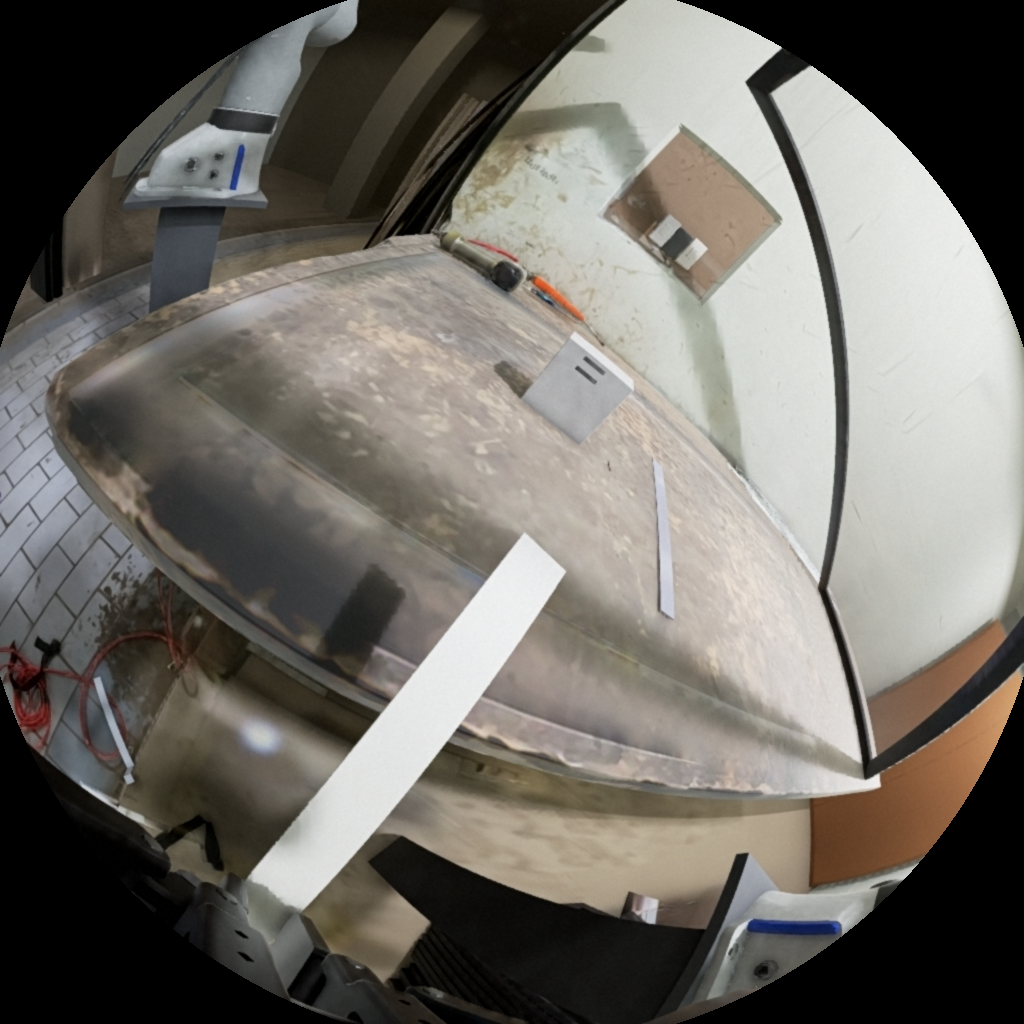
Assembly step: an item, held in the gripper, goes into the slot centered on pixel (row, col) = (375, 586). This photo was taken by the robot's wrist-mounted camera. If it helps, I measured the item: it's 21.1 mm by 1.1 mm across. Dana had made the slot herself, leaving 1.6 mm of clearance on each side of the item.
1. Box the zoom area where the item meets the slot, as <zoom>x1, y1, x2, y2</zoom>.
<zoom>330, 240, 790, 700</zoom>
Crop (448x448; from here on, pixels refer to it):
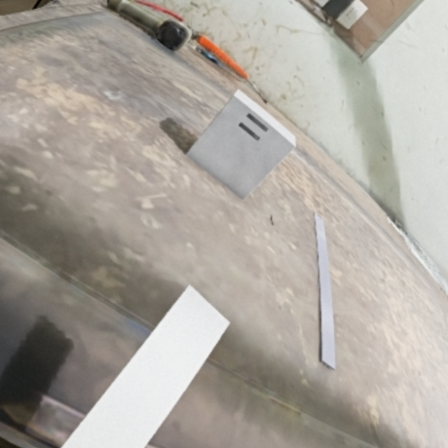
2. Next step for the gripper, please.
Tilt the item's rear end 15 deg right and 15 deg to the near side, pivoting on its leading end. Shift the item 8.6 mm left and 11.5 mm to the far side. Then slide it straight in.
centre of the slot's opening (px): (249,131)
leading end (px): (209,304)
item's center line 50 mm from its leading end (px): (127,417)
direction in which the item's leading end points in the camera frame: [0.54, -0.66, 0.53]
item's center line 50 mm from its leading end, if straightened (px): (170,424)
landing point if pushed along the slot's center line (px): (261,123)
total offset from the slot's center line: 14.3 mm
